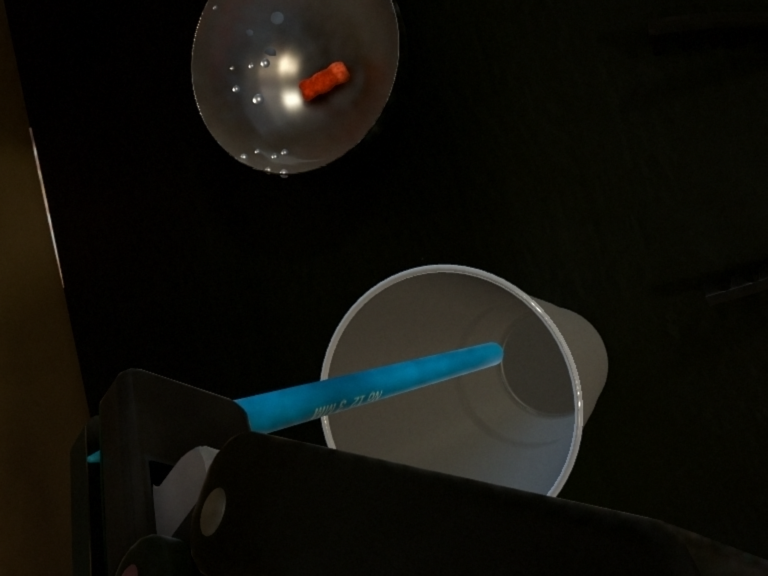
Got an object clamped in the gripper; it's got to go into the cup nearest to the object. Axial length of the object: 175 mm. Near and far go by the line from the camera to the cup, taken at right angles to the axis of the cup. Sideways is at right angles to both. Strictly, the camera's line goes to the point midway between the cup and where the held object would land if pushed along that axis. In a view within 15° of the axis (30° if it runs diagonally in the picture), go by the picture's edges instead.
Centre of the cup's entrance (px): (442, 405)
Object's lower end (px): (493, 353)
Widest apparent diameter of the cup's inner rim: 270 px
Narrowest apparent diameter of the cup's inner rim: 246 px
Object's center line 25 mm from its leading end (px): (465, 360)
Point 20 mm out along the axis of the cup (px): (421, 413)
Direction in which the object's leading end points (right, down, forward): [0.43, -0.02, 0.90]
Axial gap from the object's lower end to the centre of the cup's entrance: 22.7 mm
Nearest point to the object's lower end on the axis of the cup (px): (419, 414)
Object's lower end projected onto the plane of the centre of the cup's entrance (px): (512, 348)
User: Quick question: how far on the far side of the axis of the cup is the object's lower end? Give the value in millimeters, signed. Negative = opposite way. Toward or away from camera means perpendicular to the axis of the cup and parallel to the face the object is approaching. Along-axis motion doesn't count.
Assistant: -30.8
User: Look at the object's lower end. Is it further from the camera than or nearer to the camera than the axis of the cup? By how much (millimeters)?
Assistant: Nearer, 30.8 mm
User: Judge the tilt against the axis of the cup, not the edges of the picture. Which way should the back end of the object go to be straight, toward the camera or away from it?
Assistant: Toward the camera, by 3°.
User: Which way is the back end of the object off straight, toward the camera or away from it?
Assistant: Away from the camera, by 3°.
